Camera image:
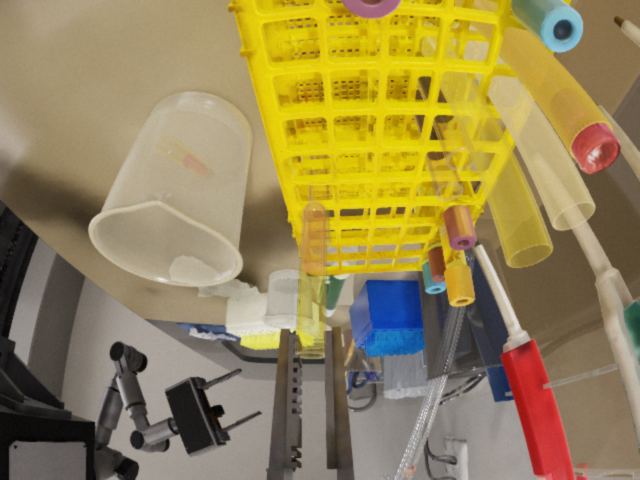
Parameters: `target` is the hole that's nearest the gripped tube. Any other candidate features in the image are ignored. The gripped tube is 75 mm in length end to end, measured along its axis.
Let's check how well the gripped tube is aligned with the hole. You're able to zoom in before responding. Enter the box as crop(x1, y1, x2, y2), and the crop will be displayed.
crop(230, 150, 360, 280)
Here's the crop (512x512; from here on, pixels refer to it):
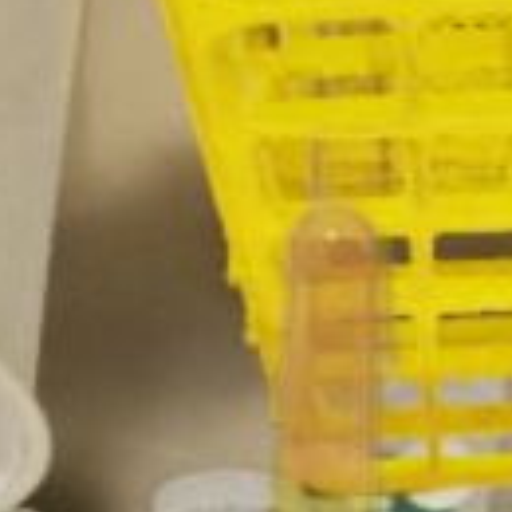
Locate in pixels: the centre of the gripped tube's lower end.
[335, 208]
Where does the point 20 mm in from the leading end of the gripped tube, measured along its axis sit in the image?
[331, 341]
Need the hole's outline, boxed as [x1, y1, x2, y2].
[259, 137, 409, 229]
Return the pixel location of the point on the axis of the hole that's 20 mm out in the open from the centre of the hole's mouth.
[336, 320]
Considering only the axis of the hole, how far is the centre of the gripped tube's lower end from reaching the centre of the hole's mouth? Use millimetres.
1.6 mm
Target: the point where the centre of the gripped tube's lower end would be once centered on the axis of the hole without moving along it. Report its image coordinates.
[337, 195]
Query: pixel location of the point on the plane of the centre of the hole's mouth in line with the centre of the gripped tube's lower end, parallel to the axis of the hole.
[335, 198]
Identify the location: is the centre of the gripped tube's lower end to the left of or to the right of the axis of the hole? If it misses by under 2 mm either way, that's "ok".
ok
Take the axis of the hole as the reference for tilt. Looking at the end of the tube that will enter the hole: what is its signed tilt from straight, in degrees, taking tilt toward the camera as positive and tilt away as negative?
-2°
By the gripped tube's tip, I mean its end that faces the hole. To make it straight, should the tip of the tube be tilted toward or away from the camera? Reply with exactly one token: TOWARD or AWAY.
TOWARD
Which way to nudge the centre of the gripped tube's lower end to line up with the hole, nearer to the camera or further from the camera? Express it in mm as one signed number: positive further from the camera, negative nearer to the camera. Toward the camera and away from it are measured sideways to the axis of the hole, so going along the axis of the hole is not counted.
-2.7
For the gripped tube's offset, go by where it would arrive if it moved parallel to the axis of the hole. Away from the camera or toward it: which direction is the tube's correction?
Toward the camera.
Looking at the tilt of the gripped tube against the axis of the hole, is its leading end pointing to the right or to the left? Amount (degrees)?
right, 1°
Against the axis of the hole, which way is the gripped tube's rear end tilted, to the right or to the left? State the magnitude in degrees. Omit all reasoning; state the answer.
left, 1°
